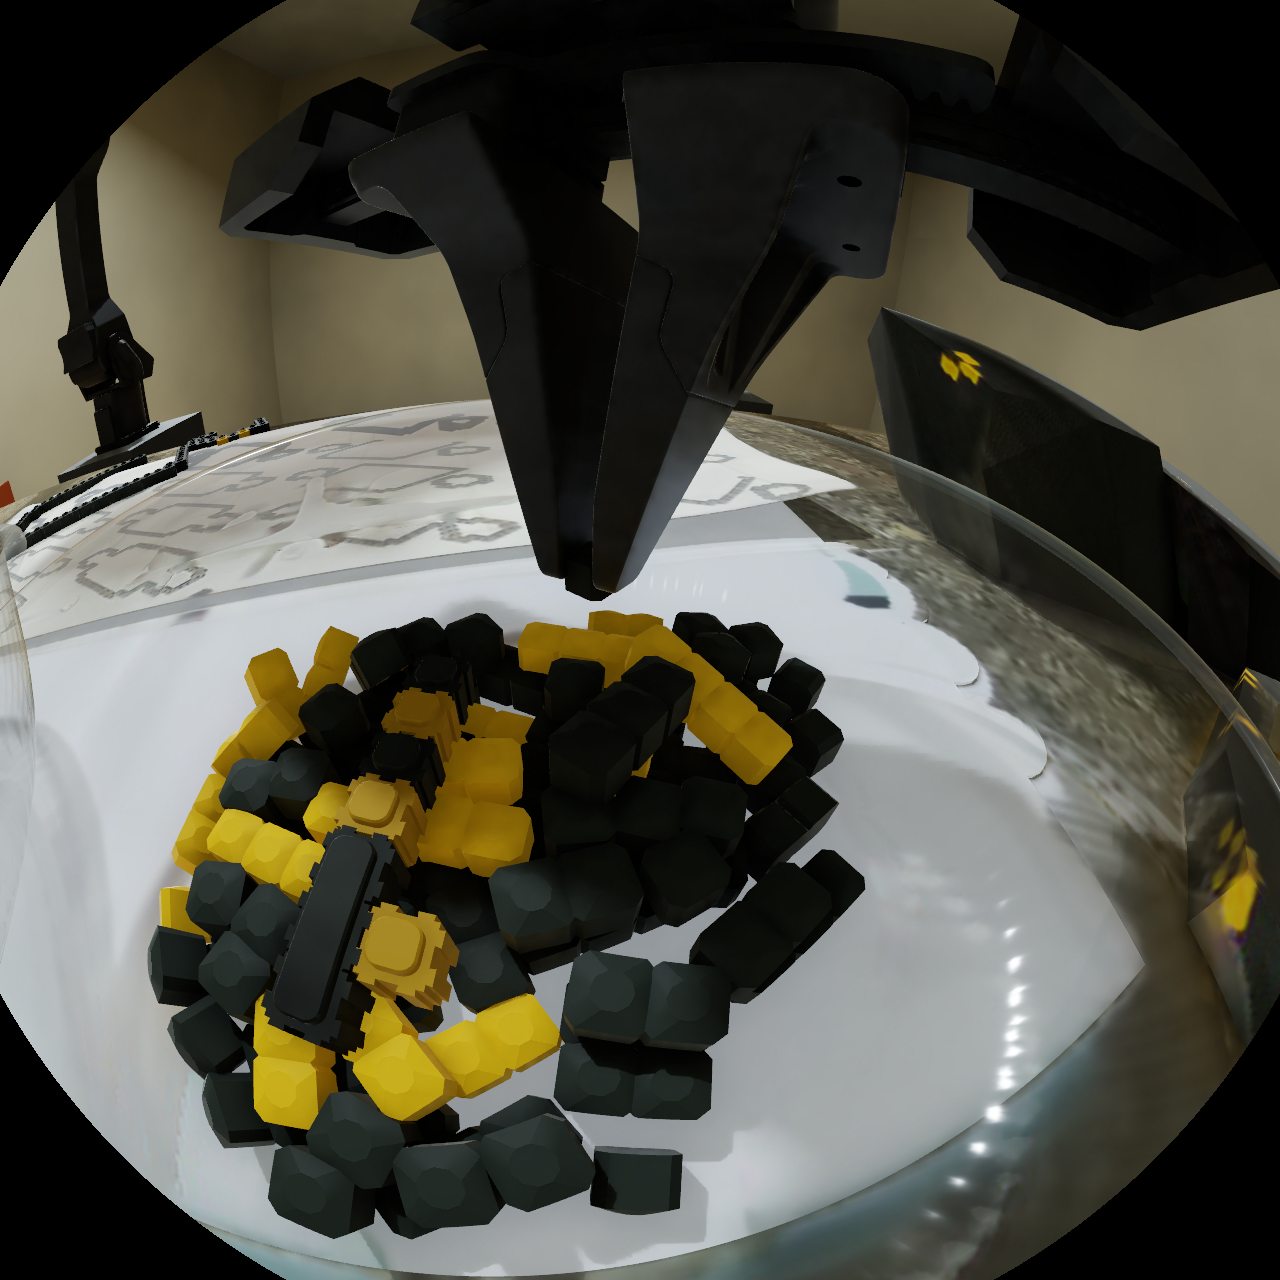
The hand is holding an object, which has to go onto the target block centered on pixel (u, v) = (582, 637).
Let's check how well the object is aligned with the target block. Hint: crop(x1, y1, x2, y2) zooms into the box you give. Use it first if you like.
crop(450, 510, 710, 770)
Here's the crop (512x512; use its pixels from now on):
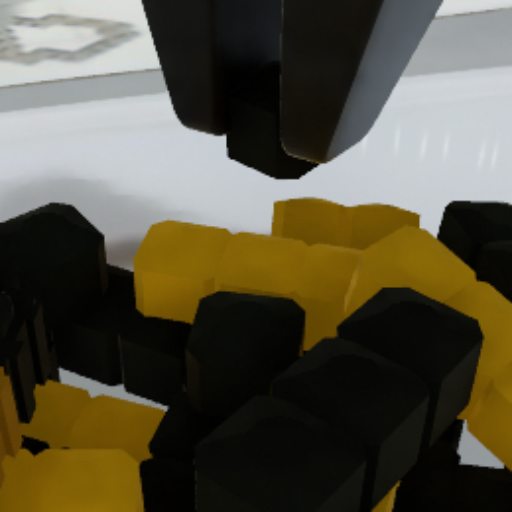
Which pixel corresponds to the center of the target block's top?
[261, 251]
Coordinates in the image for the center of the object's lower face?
[283, 149]
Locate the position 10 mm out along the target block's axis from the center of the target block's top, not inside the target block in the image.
[264, 149]
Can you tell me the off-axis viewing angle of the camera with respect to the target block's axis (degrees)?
52.4
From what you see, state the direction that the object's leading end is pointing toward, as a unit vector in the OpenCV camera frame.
[-0.04, 0.79, 0.61]
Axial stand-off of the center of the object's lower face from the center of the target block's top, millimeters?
3.5 mm
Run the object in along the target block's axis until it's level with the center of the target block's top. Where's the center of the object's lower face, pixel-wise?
[281, 181]
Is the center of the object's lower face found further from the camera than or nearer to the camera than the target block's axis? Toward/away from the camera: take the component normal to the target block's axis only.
Further
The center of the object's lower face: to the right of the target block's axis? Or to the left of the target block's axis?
Right
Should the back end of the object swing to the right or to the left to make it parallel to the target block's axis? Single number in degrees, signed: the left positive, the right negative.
-2.8
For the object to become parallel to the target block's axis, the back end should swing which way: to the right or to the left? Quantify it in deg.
2.8 degrees right
